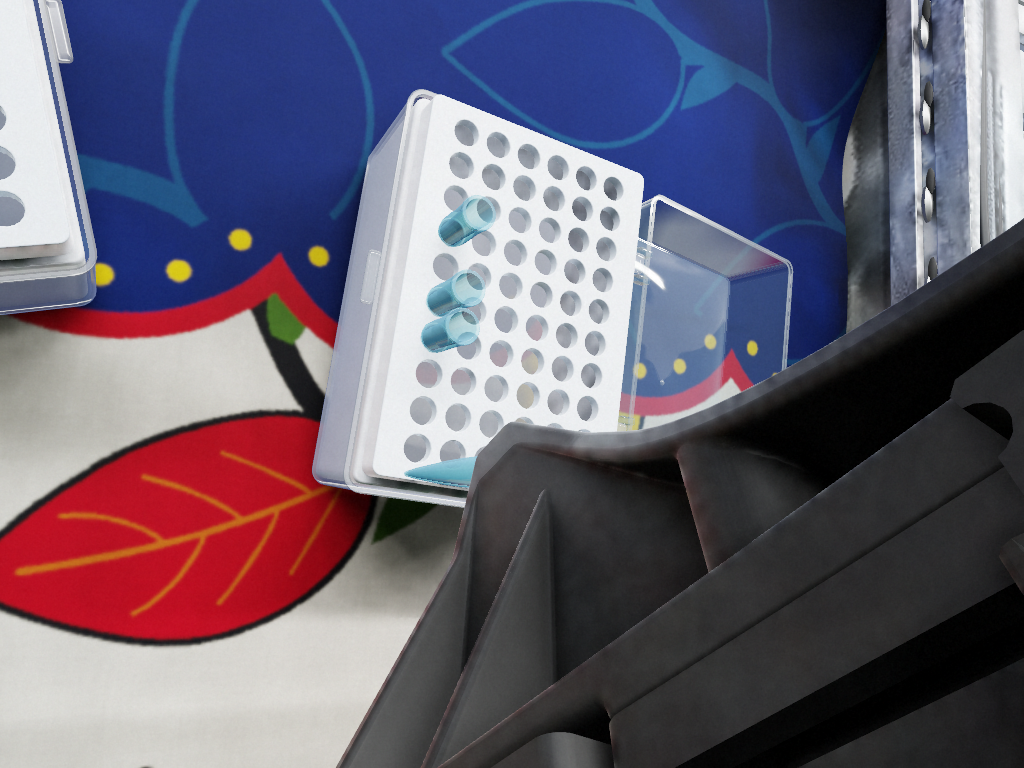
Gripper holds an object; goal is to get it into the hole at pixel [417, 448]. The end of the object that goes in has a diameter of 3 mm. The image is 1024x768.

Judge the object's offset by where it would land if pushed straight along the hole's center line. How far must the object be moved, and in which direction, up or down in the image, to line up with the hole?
7 mm up

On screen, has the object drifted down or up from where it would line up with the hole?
Down

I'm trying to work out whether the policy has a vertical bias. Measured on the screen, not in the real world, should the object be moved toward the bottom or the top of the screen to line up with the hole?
Top

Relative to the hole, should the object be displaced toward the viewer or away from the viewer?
Away from the viewer
